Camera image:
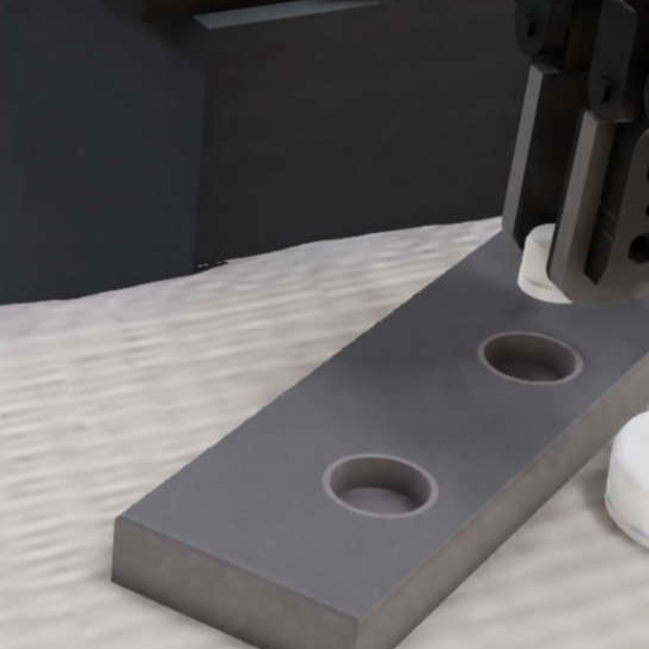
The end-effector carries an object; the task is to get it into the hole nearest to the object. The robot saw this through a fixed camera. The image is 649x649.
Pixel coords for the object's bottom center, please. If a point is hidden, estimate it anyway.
(554, 285)

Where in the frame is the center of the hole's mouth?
(530, 357)

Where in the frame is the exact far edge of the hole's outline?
(533, 335)

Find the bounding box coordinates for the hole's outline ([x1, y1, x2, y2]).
[483, 334, 576, 381]

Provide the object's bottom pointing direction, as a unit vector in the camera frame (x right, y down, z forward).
[-0.06, 0.89, 0.46]

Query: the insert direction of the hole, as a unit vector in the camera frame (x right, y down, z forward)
[-0.07, 0.89, 0.46]

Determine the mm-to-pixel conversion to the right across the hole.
5.2

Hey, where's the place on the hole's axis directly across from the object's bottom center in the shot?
(540, 286)

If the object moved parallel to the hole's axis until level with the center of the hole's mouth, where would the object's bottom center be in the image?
(543, 357)

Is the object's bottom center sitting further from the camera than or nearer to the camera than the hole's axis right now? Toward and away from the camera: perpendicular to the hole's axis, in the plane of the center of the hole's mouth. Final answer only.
further

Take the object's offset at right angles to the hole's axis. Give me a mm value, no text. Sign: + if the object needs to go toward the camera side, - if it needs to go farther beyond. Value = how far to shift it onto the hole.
1.0

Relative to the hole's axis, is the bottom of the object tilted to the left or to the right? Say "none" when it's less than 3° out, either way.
none

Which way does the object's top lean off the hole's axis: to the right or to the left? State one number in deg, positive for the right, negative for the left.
-0.5
